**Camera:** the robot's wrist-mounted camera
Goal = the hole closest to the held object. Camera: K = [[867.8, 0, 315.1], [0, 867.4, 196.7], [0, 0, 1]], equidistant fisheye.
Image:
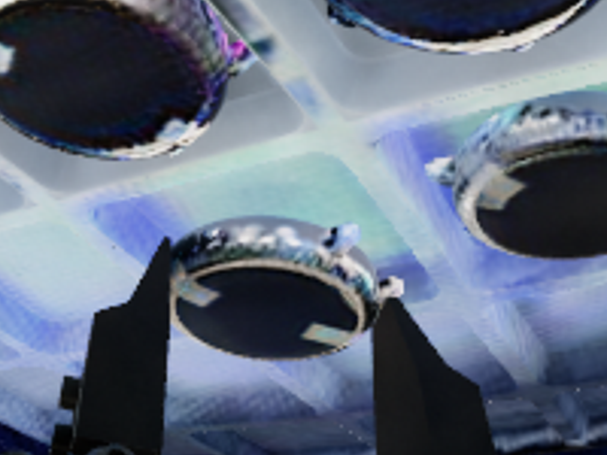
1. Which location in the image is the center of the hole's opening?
(270, 258)

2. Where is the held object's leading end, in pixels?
(271, 268)

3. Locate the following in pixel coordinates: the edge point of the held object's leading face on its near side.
(277, 209)

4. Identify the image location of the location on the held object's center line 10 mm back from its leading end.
(267, 309)

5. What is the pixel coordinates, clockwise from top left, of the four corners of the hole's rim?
(72, 210), (333, 148), (449, 299), (227, 332)

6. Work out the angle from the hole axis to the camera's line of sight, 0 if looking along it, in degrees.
61.6°

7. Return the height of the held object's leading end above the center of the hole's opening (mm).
2.2 mm

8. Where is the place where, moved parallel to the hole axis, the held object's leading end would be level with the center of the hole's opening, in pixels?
(272, 258)

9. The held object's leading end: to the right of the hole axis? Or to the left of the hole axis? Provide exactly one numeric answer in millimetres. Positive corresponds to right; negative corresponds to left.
0.4

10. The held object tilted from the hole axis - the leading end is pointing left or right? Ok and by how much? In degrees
left, 1.0°

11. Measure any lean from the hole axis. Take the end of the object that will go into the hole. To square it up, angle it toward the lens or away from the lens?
Toward the lens

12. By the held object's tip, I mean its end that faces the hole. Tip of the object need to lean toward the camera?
Yes

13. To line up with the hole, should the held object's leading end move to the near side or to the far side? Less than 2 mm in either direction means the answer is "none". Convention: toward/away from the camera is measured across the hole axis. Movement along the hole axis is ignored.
none

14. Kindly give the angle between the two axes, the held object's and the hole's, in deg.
5.0°
